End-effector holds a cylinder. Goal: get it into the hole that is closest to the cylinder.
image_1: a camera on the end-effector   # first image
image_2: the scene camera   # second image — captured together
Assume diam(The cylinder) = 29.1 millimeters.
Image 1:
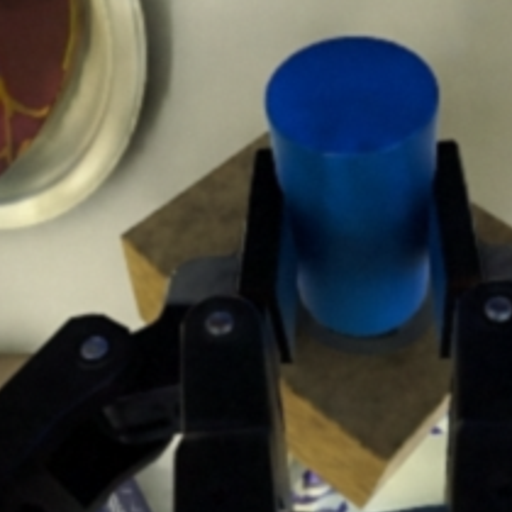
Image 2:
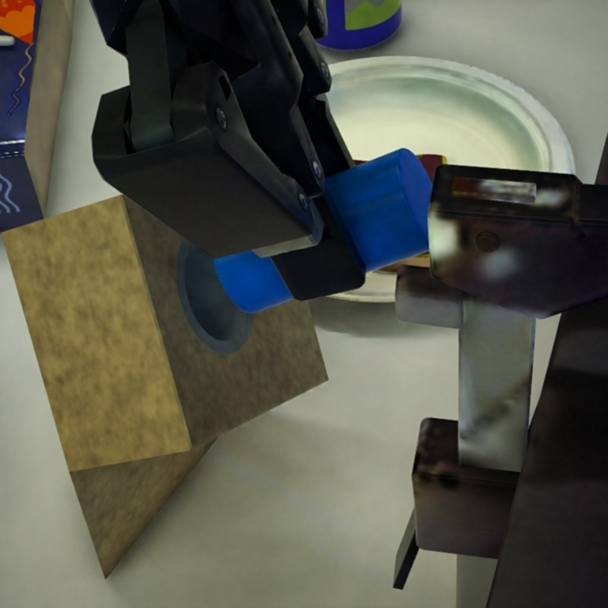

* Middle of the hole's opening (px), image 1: (362, 283)
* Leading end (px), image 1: (363, 280)
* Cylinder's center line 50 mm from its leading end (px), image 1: (352, 130)
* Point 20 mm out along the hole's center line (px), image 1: (374, 237)
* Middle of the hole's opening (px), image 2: (216, 289)
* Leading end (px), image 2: (236, 266)
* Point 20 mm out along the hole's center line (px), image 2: (272, 275)
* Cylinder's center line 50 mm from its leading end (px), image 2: (389, 209)
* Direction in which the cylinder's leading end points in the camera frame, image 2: [-0.87, 0.31, 0.39]
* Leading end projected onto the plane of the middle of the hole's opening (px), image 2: (207, 274)
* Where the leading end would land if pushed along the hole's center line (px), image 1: (357, 302)
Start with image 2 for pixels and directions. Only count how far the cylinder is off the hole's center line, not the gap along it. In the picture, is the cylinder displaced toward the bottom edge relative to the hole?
No
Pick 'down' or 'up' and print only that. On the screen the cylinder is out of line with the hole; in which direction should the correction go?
down
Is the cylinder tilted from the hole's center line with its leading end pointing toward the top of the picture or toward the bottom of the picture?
Down
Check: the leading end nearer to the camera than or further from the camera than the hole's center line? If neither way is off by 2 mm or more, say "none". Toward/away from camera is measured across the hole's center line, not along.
Nearer
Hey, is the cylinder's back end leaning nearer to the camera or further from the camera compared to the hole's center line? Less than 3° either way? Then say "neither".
Further
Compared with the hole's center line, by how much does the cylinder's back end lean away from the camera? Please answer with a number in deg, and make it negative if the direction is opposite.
+7
